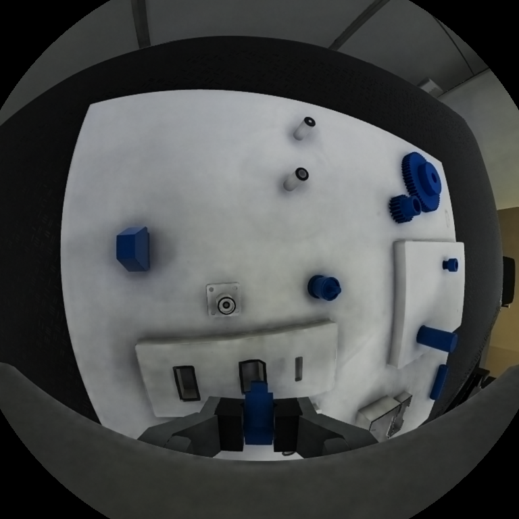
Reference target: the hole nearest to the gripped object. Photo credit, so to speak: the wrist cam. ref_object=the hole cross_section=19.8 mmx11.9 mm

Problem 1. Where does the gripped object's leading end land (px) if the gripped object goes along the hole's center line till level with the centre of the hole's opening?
(253, 377)
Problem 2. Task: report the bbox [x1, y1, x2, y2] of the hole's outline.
[241, 361, 264, 392]
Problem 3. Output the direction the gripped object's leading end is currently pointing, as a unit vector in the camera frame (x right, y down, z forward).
[0.01, -0.30, 0.96]
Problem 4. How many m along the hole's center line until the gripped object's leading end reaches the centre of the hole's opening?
0.0132 m
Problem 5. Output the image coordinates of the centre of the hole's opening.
(253, 377)
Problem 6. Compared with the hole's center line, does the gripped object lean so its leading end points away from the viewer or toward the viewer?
Toward
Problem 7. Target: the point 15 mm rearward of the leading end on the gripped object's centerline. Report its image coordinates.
(259, 415)
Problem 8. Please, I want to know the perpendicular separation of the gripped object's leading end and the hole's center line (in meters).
0.0005
